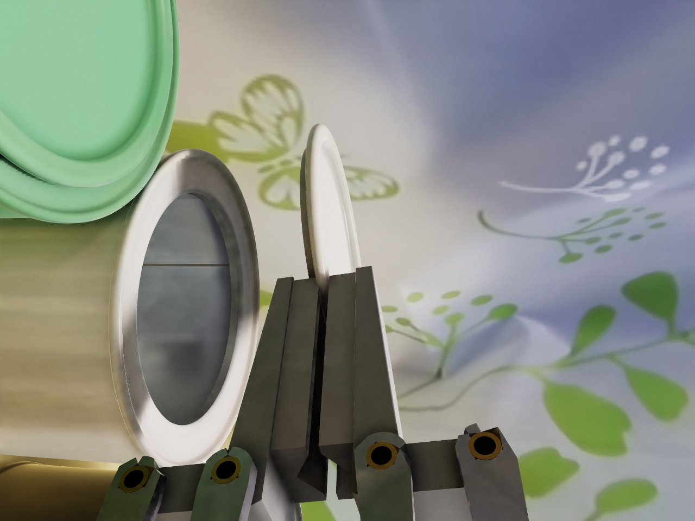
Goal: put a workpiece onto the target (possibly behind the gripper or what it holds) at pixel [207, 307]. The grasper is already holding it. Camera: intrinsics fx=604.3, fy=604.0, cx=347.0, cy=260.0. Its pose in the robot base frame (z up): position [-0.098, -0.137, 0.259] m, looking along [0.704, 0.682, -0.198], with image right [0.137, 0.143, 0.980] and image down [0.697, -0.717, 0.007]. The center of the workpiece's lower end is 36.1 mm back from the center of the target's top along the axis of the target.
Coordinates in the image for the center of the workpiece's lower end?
(326, 253)
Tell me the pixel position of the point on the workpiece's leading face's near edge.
(303, 245)
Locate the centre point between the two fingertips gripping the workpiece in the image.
(331, 308)
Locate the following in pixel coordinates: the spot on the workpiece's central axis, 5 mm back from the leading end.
(340, 251)
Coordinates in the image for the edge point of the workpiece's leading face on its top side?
(313, 148)
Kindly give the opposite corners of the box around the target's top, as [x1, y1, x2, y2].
[118, 147, 260, 472]
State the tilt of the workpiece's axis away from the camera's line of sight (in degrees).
80 degrees
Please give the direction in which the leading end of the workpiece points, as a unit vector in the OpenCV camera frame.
[-0.98, 0.14, 0.14]
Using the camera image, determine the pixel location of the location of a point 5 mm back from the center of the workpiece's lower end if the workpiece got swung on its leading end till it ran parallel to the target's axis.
(340, 253)
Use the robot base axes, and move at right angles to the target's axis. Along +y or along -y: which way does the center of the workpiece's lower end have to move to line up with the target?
-y
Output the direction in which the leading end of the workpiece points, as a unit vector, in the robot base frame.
[0.06, -0.15, -0.99]
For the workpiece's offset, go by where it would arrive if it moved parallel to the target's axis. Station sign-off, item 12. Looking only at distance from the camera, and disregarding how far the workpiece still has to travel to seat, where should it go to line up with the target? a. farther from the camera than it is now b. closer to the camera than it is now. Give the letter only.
b
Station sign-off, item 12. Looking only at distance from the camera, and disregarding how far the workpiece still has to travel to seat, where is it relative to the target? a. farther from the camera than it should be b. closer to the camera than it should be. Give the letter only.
a
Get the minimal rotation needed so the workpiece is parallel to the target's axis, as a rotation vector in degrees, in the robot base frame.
[8, 3, 0]
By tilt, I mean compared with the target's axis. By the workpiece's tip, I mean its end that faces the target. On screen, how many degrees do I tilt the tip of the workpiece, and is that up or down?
8°, up
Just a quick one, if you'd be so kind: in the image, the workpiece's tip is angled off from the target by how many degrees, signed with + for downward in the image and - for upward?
+8°
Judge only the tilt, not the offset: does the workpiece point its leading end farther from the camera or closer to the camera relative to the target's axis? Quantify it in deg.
Closer, 3 degrees
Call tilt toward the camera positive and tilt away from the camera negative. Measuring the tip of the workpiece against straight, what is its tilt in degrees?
+3°
